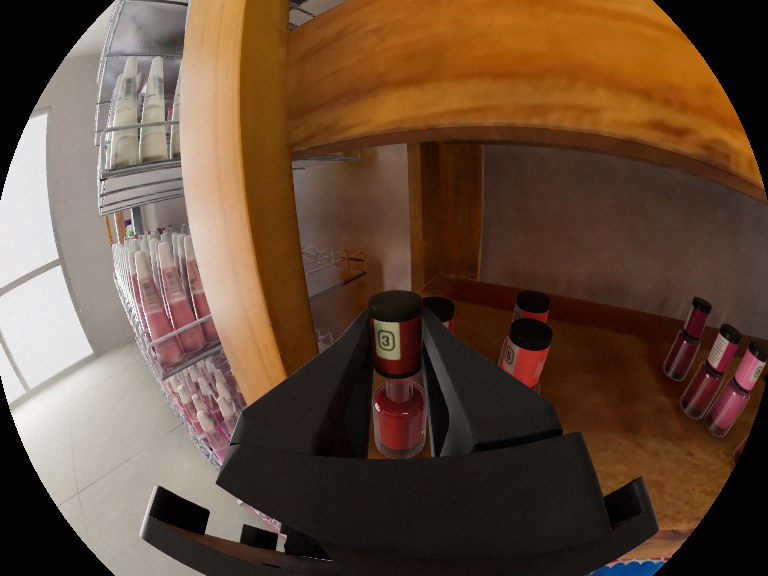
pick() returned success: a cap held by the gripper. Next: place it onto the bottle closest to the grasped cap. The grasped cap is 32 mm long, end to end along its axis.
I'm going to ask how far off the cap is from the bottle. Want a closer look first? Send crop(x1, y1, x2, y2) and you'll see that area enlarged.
crop(340, 260, 480, 400)
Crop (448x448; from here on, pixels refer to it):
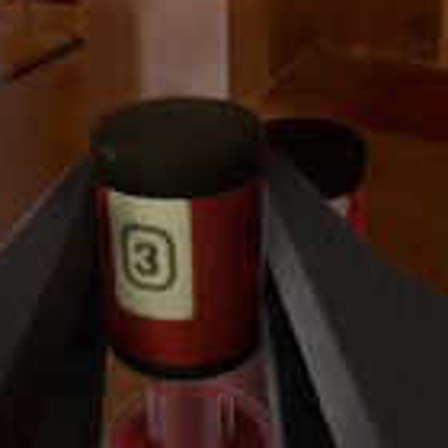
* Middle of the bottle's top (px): (190, 372)
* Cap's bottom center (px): (185, 334)
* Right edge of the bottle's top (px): (234, 371)
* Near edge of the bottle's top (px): (190, 402)
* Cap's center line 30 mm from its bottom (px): (176, 135)
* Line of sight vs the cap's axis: 55 degrees
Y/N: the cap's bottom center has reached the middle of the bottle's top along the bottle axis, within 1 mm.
No
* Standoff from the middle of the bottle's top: 8.7 mm
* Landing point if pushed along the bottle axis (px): (186, 380)
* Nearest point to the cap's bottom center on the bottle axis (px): (189, 326)
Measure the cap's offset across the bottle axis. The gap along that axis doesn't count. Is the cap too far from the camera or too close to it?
Too close to the camera, by 1.8 mm.
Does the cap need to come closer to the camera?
No.
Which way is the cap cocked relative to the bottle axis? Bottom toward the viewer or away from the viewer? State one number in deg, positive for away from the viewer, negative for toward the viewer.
-5
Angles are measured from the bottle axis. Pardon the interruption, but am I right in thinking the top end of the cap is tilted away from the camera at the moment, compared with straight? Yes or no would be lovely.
Yes
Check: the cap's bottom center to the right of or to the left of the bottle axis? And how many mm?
Left, 0.6 mm
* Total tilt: 5 degrees
